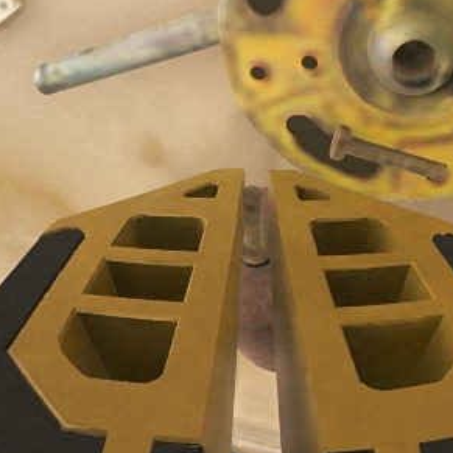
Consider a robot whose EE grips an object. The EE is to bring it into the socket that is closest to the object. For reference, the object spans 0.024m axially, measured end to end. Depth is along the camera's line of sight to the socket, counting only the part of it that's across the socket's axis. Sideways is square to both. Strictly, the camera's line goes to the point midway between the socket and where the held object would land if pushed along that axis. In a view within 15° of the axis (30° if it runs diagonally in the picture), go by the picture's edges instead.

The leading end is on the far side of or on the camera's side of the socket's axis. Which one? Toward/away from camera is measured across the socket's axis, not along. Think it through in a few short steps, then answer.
Leading end at (254, 251), socket at (258, 251)
Gap along the axis ≈ 4.8 mm
Pushed straight in, it lands at (260, 261)
Its miss has a component of 9.9 px towards the camera
Scale that way ≈ 3.69 px/mm
Offset = 9.9 / 3.69 = 2.7 mm
Answer: Camera's side

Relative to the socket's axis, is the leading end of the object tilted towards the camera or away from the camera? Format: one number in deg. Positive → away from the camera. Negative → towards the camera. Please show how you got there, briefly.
Leading end at (254, 251)
20 mm back along its center line: (252, 204)
If it were straight, that would be at (225, 199)
The difference has a component of 14.9 px towards the camera
At about 4.15 px/mm, that's 14.9 / 4.15 = 3.6 mm
Its back end leans asin(3.6 / 20) = 10° that way, so its leading end points away from the camera
Answer: 10
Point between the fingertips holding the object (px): (253, 189)
